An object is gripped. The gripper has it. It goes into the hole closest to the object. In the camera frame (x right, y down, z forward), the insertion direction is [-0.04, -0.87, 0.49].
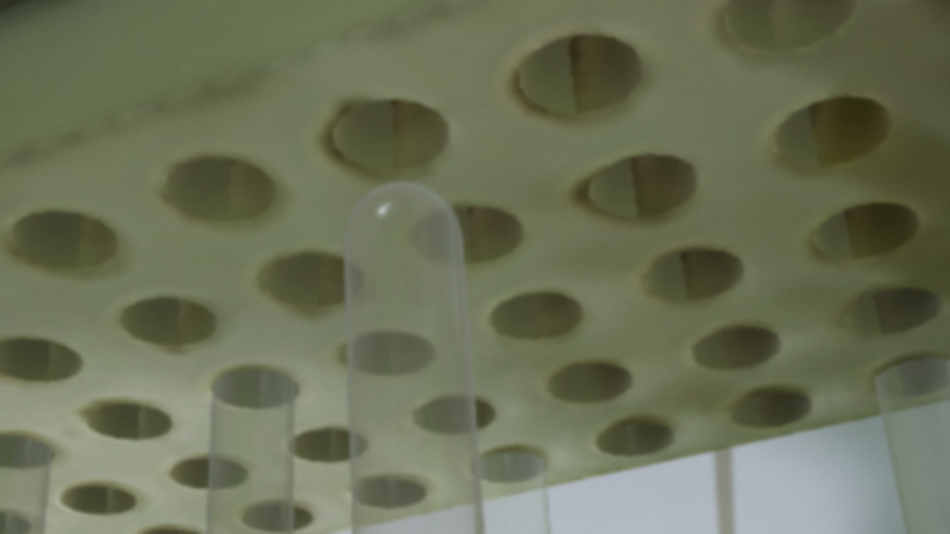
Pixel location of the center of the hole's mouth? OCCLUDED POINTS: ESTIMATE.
(391, 135)

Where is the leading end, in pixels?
(400, 190)

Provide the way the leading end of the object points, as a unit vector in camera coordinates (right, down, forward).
[-0.06, -0.88, 0.46]

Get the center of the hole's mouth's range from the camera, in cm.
15.1 cm

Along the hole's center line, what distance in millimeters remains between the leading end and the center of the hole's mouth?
10.2 mm

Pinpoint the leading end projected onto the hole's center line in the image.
(393, 218)

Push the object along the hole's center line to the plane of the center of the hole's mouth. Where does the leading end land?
(397, 106)

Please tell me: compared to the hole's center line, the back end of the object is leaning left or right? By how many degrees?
Right, 1°

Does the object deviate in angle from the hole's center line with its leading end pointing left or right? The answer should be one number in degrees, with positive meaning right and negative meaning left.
-1

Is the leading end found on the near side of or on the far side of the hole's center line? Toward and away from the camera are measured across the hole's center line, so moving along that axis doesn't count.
Near side

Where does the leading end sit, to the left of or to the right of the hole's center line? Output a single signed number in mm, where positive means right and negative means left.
0.7

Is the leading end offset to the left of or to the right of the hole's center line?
Right

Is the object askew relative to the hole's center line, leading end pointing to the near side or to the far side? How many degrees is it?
Near side, 1°
